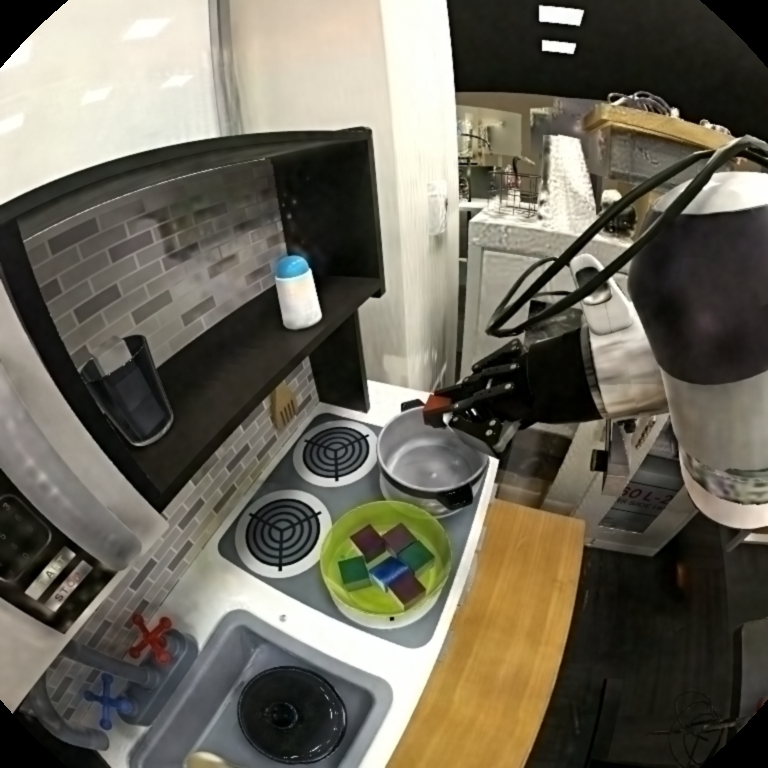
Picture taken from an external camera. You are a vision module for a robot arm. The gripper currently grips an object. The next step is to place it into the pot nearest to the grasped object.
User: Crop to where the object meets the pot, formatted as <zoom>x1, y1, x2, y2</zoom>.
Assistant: <zoom>320, 340, 540, 560</zoom>
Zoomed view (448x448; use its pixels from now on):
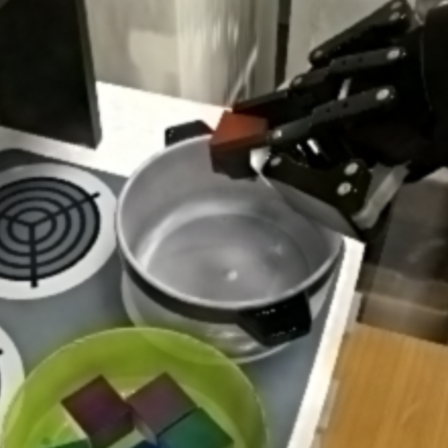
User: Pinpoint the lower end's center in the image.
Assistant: (241, 160)
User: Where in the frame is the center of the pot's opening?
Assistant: (230, 210)
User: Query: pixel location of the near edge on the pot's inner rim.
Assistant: (225, 301)
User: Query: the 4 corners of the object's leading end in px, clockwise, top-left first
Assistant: (228, 138), (269, 147), (255, 182), (212, 172)
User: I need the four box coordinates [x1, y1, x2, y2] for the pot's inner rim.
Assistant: [120, 135, 340, 301]
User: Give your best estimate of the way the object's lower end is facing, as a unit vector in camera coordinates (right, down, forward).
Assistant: [0.19, 0.69, 0.70]
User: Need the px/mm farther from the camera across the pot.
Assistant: 1.4
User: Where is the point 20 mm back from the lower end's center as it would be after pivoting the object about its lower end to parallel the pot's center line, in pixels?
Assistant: (242, 132)
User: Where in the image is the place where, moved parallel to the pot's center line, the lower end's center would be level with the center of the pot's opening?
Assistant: (240, 180)
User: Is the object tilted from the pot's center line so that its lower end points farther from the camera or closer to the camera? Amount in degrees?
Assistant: farther, 8 degrees
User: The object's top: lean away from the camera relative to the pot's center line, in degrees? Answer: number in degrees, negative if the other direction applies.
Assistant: -8
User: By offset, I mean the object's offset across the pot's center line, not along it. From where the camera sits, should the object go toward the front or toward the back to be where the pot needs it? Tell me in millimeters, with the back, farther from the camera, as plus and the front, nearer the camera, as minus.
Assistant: -22.6 mm
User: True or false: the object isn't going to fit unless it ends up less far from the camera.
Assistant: True
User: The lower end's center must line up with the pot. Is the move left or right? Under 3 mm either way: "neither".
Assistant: left
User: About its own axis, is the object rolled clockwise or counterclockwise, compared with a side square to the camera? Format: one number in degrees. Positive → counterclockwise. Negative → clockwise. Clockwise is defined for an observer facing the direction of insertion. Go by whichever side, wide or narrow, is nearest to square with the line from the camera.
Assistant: -24
